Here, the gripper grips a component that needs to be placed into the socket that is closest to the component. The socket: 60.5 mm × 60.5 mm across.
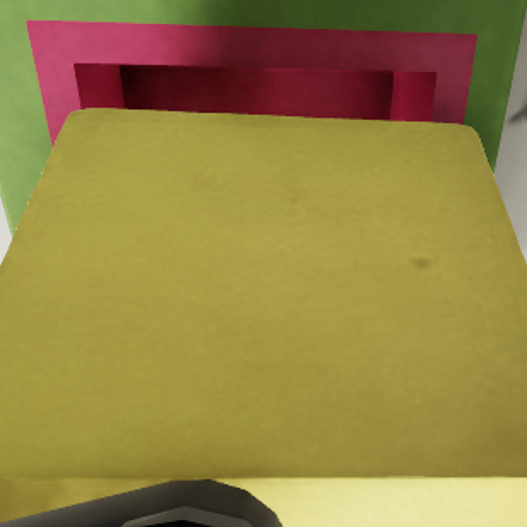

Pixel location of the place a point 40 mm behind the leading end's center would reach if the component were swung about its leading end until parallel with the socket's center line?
(285, 410)
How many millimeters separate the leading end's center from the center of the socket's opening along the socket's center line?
10.0 mm
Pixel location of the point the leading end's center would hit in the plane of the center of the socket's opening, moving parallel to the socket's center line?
(274, 243)
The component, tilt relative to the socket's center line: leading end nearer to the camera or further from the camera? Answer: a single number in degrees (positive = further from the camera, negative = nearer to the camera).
-14
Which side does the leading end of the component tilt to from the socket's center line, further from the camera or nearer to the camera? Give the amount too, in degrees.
nearer, 14 deg
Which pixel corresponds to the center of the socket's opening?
(263, 235)
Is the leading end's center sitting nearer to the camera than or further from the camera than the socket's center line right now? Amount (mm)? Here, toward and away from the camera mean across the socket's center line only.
further, 1.9 mm
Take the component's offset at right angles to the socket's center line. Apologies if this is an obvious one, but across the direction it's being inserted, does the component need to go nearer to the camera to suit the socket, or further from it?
nearer
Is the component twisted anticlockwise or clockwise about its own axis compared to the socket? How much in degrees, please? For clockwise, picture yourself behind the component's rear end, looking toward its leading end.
clockwise, 1 deg
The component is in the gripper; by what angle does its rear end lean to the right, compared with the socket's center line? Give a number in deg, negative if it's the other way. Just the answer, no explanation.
-3
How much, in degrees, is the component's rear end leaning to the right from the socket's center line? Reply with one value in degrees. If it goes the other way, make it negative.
-3
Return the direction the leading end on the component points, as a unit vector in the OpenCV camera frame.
[-0.05, -0.76, 0.65]
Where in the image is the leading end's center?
(276, 267)
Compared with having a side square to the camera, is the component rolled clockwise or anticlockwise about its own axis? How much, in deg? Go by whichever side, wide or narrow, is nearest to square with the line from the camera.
0 deg
